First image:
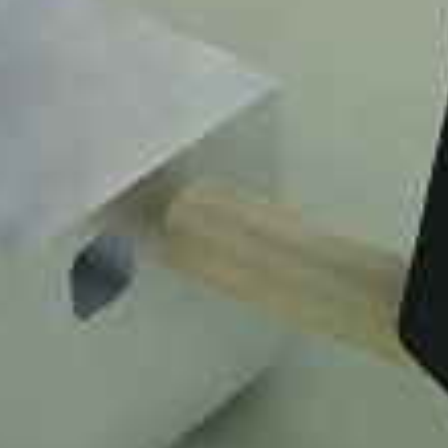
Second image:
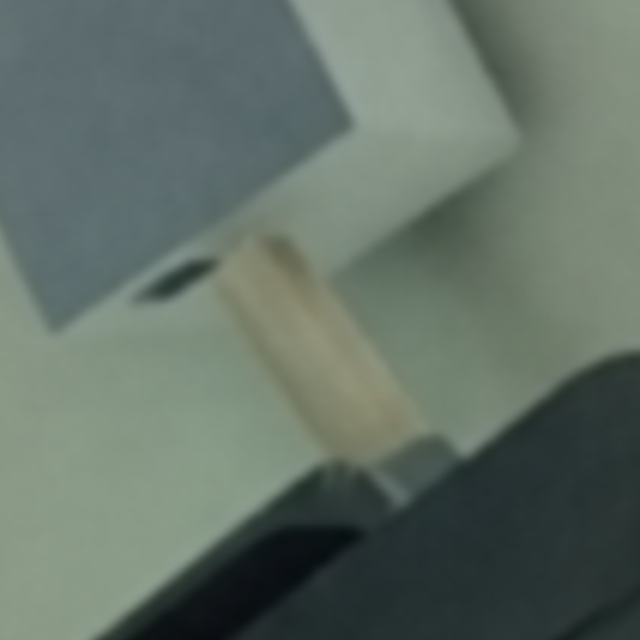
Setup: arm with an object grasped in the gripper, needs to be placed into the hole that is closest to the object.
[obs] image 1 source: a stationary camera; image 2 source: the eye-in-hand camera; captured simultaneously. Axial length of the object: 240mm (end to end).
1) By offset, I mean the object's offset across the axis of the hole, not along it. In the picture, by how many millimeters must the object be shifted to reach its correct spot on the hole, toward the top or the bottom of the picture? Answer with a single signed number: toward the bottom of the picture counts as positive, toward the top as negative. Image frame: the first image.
+7 mm

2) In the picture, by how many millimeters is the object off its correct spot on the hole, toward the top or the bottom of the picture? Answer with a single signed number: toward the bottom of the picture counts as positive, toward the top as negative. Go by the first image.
-7 mm

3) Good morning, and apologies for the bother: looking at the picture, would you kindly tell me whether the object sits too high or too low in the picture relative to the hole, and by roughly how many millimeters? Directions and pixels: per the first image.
Too high, by 7 mm

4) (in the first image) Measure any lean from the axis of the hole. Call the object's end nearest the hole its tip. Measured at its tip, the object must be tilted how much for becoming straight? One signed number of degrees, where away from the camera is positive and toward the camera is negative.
+7°

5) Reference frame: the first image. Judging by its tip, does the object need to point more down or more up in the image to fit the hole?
up

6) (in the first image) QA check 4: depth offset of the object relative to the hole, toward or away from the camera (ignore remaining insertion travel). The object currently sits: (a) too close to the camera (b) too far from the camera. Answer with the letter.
b

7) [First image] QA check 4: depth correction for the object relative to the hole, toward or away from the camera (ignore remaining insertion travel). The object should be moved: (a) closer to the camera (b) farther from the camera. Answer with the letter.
a

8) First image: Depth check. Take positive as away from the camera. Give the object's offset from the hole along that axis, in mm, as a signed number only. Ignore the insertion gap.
+4
